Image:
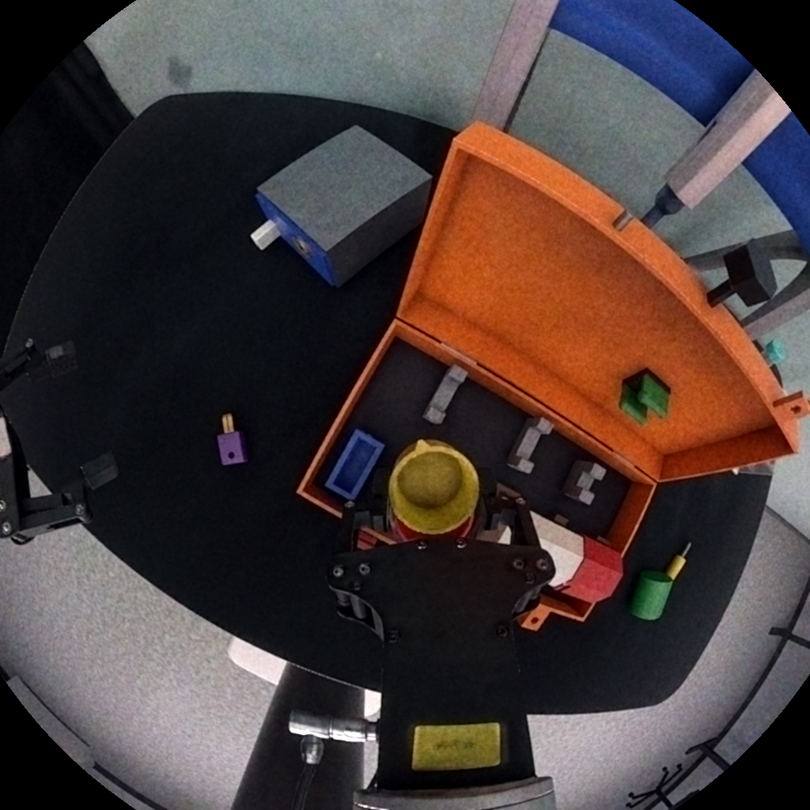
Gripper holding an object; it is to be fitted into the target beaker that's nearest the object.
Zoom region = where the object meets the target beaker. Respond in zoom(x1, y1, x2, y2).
zoom(310, 350, 580, 620)
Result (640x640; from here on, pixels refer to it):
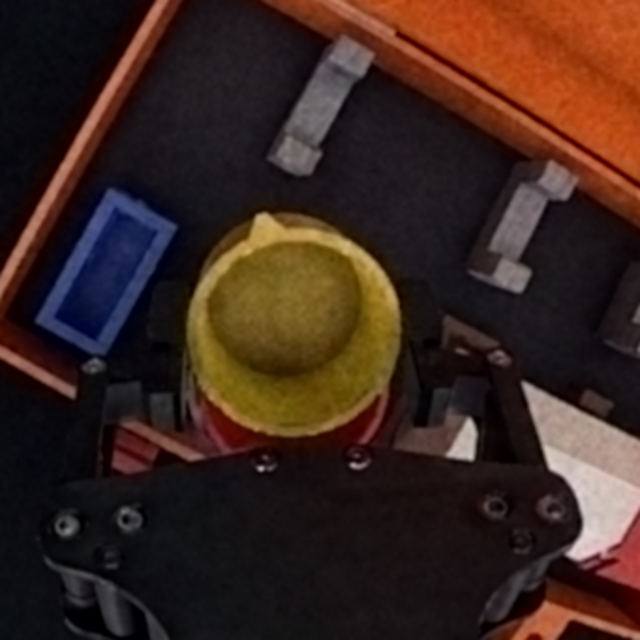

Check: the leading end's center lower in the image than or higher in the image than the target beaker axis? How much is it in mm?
higher, 28.3 mm

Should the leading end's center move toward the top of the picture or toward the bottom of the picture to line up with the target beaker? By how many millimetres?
down, 28.3 mm

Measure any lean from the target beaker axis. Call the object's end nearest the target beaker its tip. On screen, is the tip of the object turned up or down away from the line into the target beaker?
up

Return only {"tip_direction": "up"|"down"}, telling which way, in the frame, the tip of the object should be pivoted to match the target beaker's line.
{"tip_direction": "down"}

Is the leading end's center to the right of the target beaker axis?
no

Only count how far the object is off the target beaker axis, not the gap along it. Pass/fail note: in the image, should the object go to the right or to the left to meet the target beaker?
To the right
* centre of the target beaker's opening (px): (295, 390)
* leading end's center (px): (284, 300)
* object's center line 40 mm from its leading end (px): (294, 332)
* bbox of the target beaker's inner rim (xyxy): [208, 306, 379, 471]
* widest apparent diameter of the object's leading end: 175 px
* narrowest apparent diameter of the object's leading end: 168 px
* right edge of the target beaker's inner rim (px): (381, 386)
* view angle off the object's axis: 11°
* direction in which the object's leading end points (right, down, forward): [0.02, 0.03, 1.00]
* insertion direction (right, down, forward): [-0.06, 0.06, 1.00]
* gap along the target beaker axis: 8.9 mm
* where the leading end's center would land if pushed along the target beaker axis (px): (280, 295)
